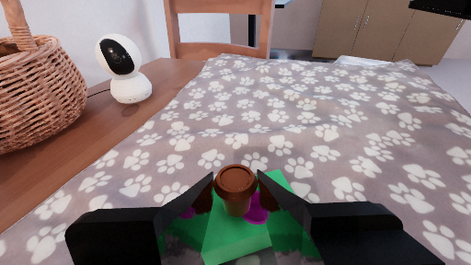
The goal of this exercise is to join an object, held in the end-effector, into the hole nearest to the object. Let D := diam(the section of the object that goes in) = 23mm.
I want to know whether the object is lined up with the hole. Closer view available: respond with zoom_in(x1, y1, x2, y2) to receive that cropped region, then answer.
zoom_in(180, 155, 290, 265)
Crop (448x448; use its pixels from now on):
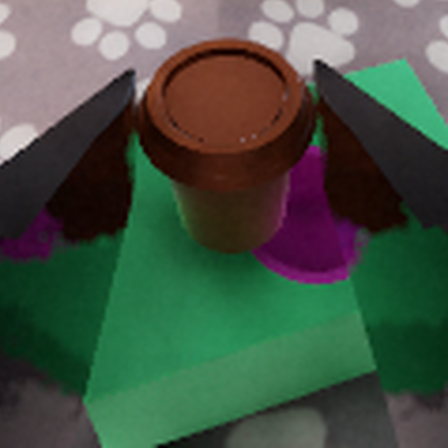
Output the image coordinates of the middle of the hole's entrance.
(311, 209)
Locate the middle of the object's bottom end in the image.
(232, 210)
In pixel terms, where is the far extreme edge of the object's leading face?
(234, 167)
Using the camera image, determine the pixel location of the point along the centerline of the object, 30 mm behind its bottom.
(225, 100)
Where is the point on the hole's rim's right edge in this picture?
(376, 210)
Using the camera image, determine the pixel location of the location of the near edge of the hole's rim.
(314, 272)
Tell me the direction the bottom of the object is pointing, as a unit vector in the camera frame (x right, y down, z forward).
[0.05, 0.84, 0.55]
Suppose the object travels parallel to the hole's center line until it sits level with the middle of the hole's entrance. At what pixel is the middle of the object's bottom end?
(233, 217)
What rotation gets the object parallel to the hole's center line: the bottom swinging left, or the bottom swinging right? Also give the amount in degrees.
Left, 0.7 degrees
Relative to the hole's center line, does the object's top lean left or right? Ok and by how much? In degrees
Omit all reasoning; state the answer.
Left, 0.7 degrees
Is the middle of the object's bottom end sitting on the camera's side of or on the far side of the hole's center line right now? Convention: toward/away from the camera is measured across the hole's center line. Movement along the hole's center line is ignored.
Camera's side
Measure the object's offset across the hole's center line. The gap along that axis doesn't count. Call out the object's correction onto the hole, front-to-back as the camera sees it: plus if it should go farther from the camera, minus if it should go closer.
+1.8 mm
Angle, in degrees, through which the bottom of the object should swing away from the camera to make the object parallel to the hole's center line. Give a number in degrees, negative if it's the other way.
+5.7
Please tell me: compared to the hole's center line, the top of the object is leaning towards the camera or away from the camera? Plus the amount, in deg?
Away, 5.7 degrees
